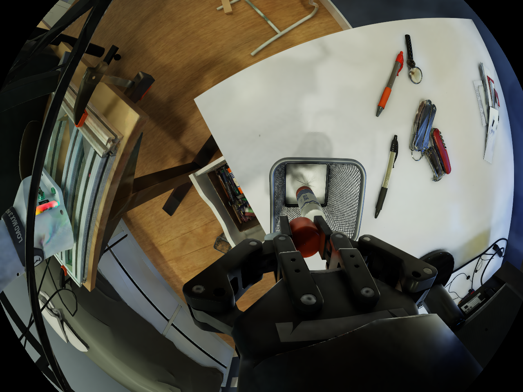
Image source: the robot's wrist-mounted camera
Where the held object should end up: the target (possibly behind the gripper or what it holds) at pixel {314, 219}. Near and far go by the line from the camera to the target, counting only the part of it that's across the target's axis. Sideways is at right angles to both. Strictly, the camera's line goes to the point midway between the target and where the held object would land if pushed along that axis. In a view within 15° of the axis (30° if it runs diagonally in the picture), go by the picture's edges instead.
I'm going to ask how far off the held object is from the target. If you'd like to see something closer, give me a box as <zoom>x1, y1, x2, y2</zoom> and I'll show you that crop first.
<zoom>240, 180, 340, 280</zoom>
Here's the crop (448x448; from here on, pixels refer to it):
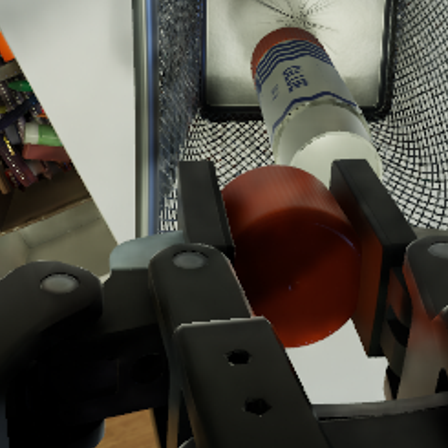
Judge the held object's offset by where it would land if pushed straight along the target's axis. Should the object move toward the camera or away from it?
away
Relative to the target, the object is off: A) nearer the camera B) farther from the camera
A
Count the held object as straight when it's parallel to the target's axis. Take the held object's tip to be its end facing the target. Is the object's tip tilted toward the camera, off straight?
No.
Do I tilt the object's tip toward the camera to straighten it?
Yes.
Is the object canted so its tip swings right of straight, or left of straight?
Left
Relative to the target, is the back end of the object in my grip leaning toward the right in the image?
Yes
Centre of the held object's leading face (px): (272, 230)
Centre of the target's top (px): (335, 177)
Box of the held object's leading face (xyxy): [203, 164, 339, 292]
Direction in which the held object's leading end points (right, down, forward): [0.03, -0.20, 0.98]
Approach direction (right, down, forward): [0.10, -0.28, 0.96]
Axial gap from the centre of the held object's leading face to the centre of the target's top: 38.0 mm
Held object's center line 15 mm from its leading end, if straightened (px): (279, 267)
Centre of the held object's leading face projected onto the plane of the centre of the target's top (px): (257, 157)
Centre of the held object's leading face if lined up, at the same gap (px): (364, 252)
